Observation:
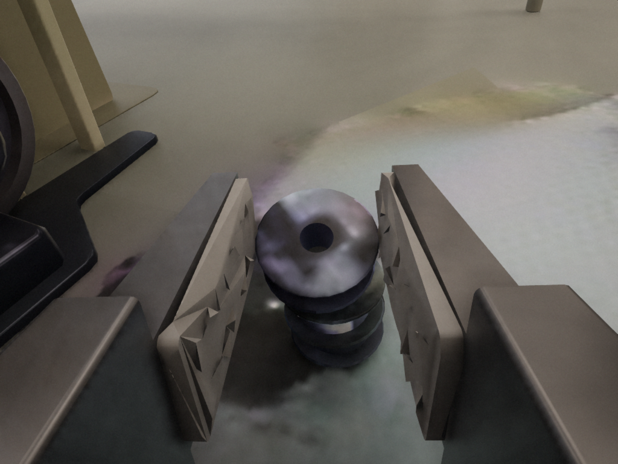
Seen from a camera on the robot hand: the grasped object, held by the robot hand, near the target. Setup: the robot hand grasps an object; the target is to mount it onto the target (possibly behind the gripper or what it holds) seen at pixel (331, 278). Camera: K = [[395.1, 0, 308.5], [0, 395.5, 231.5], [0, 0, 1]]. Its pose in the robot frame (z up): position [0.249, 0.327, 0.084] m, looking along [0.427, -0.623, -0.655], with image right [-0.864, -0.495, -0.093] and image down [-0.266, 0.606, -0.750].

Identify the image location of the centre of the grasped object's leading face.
(318,259)
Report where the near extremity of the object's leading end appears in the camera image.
(323,314)
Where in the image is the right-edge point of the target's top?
(384,273)
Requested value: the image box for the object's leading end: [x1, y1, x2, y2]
[263, 212, 374, 314]
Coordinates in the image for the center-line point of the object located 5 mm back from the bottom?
(317,248)
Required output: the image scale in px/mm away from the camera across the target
3.6
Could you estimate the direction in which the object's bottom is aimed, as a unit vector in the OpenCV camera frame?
[0.06, 0.50, 0.86]
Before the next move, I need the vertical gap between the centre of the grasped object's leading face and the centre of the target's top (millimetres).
6 mm
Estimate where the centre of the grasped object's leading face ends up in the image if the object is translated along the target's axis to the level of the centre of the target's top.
(320,280)
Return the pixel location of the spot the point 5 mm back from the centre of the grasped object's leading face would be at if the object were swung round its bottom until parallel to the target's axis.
(316,241)
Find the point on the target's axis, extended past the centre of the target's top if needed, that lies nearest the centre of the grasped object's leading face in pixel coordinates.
(329,257)
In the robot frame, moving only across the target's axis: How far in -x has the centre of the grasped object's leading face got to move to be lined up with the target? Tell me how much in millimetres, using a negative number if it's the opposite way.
2
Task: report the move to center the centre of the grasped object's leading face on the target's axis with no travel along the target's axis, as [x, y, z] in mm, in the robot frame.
[-1.7, -1.4, 0.0]
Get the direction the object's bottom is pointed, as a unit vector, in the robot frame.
[0.19, -0.27, -0.95]
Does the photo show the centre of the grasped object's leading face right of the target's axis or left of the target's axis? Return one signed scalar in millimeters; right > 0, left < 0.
-2
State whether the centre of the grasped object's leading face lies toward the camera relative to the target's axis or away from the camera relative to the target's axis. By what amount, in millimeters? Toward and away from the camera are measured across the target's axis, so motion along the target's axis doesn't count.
0 mm
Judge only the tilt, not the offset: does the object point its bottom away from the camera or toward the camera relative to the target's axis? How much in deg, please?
Away, 19°
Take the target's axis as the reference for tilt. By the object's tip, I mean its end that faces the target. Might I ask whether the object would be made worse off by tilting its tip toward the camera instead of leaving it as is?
No
